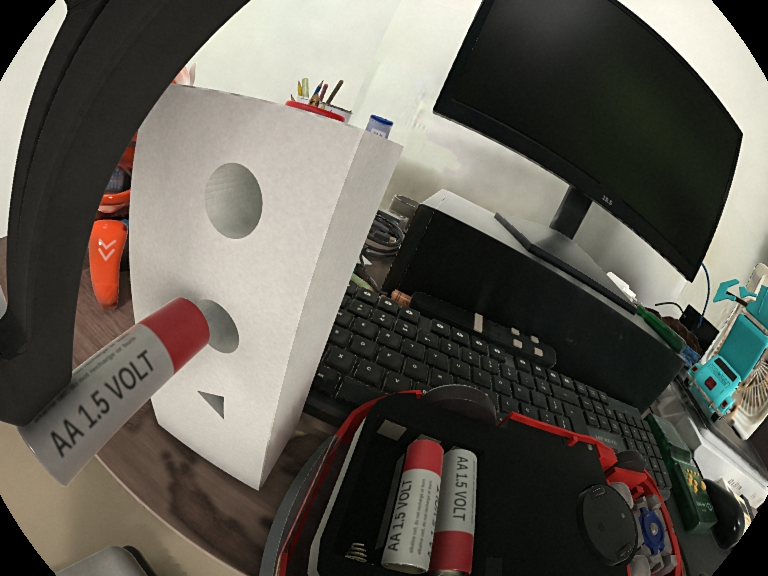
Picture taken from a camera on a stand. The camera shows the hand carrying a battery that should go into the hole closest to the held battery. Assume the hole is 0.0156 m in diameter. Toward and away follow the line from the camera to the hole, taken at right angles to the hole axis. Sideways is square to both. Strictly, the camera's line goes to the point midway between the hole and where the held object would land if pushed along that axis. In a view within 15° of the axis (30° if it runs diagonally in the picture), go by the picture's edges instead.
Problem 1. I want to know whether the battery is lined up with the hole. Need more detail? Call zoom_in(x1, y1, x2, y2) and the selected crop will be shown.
zoom_in(60, 210, 300, 450)
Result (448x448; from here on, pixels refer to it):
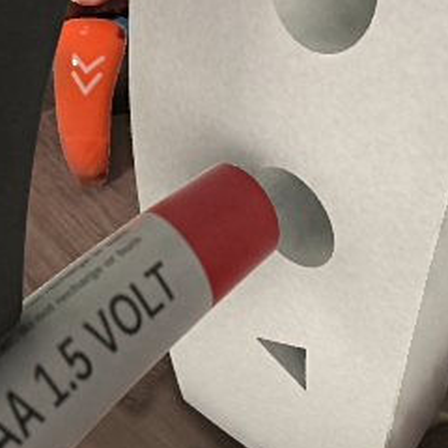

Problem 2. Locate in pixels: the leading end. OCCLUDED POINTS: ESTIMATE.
[249, 204]

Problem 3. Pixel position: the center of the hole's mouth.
[289, 219]

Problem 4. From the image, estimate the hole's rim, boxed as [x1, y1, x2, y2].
[249, 167, 334, 267]

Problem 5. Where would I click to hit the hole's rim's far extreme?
[264, 236]

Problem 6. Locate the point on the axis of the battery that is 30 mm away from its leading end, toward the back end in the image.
[83, 340]

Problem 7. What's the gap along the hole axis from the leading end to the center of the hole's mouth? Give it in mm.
3 mm

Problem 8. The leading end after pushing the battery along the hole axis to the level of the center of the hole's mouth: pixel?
[265, 192]

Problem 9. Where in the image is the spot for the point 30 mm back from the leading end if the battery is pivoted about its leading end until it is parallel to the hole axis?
[80, 337]

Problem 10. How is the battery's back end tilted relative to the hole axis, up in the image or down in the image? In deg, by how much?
Down, 1°

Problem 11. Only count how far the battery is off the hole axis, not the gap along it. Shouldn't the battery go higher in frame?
No

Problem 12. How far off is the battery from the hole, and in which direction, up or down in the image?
5 mm up

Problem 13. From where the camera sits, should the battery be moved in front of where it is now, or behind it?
in front

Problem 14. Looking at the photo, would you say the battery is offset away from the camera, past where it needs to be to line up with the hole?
Yes
